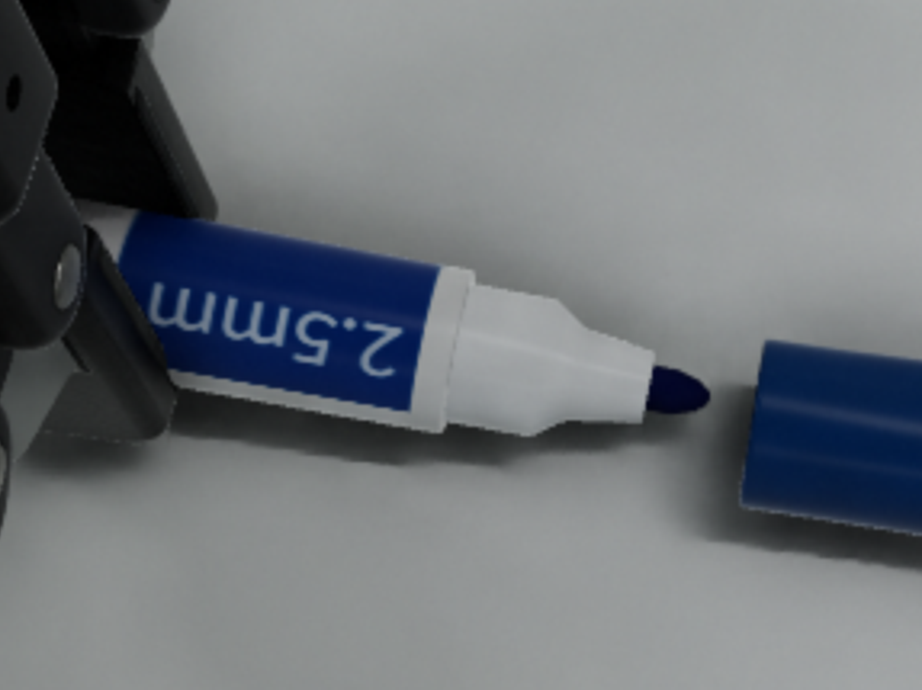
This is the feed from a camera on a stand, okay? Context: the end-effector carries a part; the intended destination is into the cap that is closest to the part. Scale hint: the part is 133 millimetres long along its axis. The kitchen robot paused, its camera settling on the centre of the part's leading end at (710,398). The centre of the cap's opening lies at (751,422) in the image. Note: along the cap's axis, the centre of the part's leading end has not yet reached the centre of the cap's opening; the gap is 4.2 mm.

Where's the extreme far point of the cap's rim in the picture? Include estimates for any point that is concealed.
(750,421)
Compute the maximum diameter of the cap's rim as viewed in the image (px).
146
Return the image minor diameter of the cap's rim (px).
2
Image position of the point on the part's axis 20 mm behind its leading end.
(500,360)
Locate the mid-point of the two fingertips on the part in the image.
(79,308)
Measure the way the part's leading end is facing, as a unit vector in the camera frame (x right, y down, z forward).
[0.97, 0.19, 0.15]
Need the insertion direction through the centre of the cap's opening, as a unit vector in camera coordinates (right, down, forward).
[0.98, 0.15, 0.09]
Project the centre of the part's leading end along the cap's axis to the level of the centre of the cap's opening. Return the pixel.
(753,405)
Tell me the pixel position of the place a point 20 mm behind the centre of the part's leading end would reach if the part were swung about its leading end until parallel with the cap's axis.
(500,368)
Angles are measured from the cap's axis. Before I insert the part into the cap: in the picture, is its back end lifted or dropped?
Lifted
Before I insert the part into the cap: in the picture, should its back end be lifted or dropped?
Dropped
